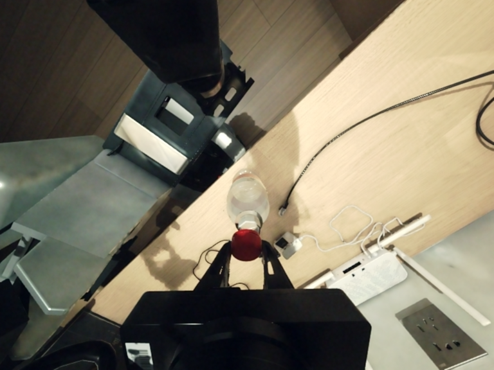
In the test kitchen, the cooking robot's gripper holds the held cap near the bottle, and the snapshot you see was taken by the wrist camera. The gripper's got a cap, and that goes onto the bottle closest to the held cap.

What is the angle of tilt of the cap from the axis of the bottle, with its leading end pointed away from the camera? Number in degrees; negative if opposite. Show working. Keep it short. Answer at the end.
If it were straight, the cap would be seen about 38° from end-on
It's seen about 51° from end-on
Its back end leans 51 - 38 = 13° away from the camera, so its leading end points towards the camera
Answer: -13
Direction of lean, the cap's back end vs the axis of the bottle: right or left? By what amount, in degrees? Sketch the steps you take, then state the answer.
Leading end at (246, 239)
10 mm back along its center line: (246, 247)
If it were straight, that would be at (246, 245)
The difference has a component of 0.2 px left
At about 1.01 px/mm, that's 0.2 / 1.01 = 0.2 mm
Its back end leans asin(0.2 / 10) = 1° that way, so its leading end points right
Answer: 1 degree left
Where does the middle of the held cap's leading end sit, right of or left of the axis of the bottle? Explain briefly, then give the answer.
Leading end at (246, 239), bottle at (249, 231)
Gap along the axis ≈ 7.3 mm
Pushed straight on, it lands at (246, 234)
Its miss has a component of 3.3 px left
Scale that way ≈ 0.91 px/mm
Offset = 3.3 / 0.91 = 3.6 mm
Answer: left
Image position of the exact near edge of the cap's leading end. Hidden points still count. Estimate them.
(245, 228)
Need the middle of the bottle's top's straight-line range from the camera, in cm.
17.2 cm
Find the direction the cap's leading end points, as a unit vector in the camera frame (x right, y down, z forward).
[-0.01, -0.52, 0.85]
